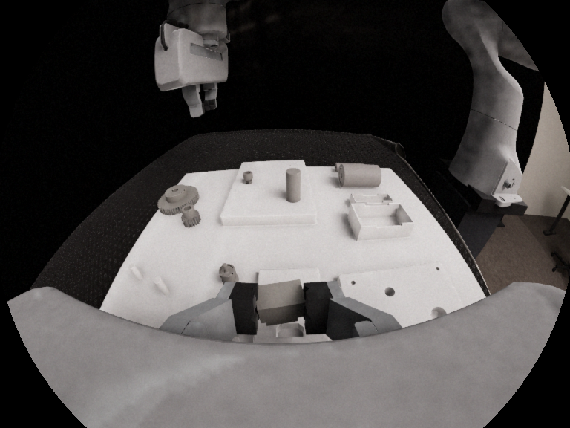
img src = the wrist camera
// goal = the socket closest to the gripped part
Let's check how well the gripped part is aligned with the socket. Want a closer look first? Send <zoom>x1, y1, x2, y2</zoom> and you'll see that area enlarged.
<zoom>240, 270, 340, 370</zoom>
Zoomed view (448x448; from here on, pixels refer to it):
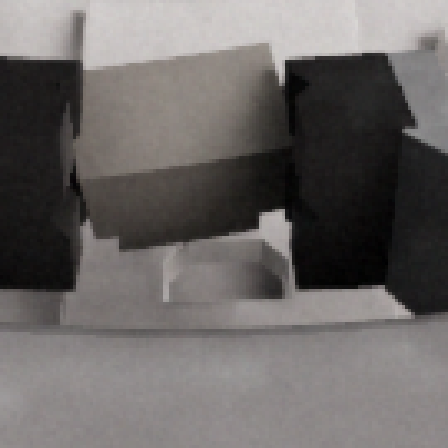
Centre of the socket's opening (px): (225, 270)
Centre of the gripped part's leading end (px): (184, 211)
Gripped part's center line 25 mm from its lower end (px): (178, 113)
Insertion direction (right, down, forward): [0.03, 0.79, 0.61]
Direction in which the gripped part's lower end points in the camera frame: [0.01, 0.79, 0.61]
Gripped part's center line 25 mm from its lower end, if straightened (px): (173, 113)
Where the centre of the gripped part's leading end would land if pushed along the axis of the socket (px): (193, 289)

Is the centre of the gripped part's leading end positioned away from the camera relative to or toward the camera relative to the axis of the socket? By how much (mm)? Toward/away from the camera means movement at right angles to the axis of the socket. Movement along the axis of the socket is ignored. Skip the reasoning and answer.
Toward, 3 mm

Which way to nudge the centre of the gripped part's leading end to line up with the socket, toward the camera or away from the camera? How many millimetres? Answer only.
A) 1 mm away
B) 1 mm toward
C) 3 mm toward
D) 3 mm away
D

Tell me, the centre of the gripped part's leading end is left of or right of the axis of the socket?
Left
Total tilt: 1 degree
